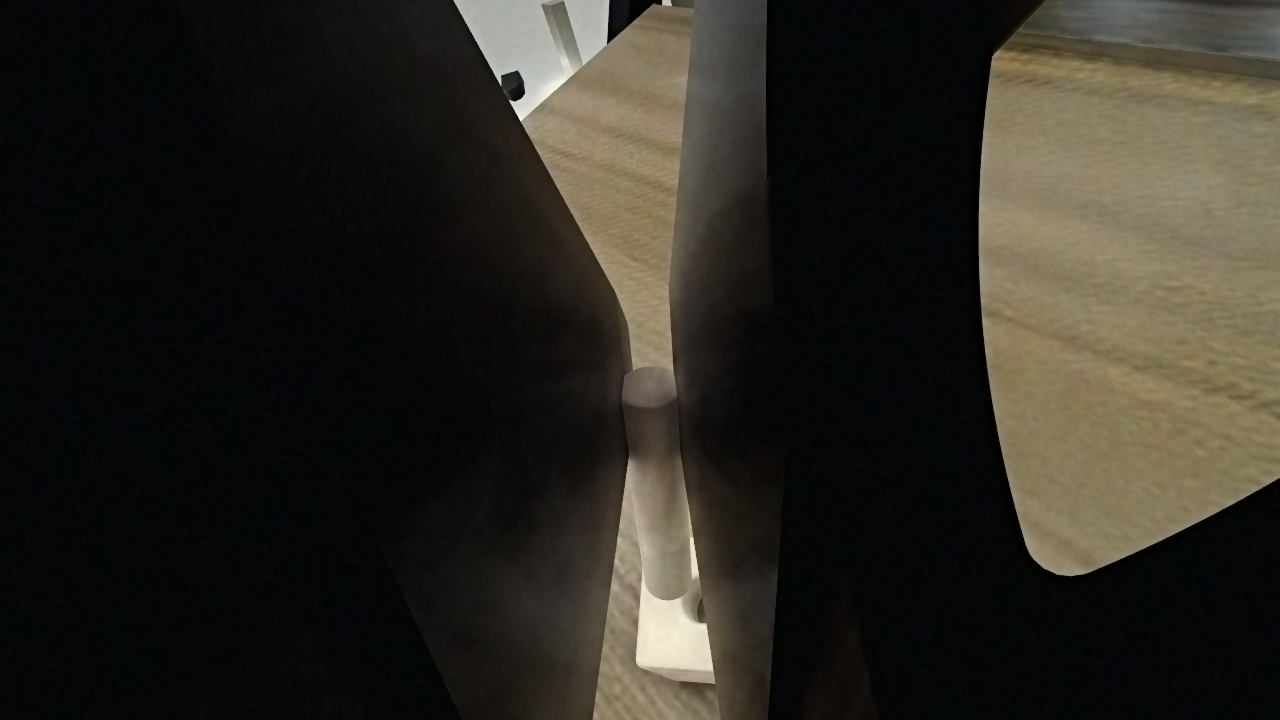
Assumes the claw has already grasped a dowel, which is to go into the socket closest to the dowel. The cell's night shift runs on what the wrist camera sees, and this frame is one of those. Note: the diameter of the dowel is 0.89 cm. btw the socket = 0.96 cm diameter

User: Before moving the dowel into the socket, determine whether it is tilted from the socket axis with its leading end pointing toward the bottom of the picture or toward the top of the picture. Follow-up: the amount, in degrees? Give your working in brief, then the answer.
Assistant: Leading end at (668, 579)
30 mm back along its center line: (657, 472)
If it were straight, that would be at (607, 530)
The difference has a component of 57.7 px toward the top of the picture
At about 6.34 px/mm, that's 57.7 / 6.34 = 9.1 mm
Its rear end leans asin(9.1 / 30) = 18° that way, so its leading end points toward the bottom of the picture
Answer: Down, 18°

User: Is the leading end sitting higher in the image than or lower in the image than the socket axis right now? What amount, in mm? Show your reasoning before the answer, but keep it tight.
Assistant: Leading end at (668, 579), socket at (701, 599)
Gap along the axis ≈ 26.8 mm
Pushed straight in, it lands at (704, 608)
Its miss has a component of 9.1 px toward the bottom of the picture
Scale that way ≈ 4.74 px/mm
Offset = 9.1 / 4.74 = 1.9 mm
Answer: Lower, 1.9 mm

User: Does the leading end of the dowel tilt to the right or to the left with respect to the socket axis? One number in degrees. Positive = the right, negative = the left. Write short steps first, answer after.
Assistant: Leading end at (668, 579)
30 mm back along its center line: (657, 472)
If it were straight, that would be at (607, 530)
The difference has a component of 44.6 px to the right
At about 6.25 px/mm, that's 44.6 / 6.25 = 7.1 mm
Its rear end leans asin(7.1 / 30) = 14° that way, so its leading end points to the left
Answer: -14

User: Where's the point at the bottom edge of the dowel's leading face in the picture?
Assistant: (668, 601)

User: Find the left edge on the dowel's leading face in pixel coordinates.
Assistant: (644, 578)

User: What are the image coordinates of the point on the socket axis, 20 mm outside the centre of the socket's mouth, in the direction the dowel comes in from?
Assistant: (676, 577)

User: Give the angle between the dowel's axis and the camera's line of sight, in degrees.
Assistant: 31°
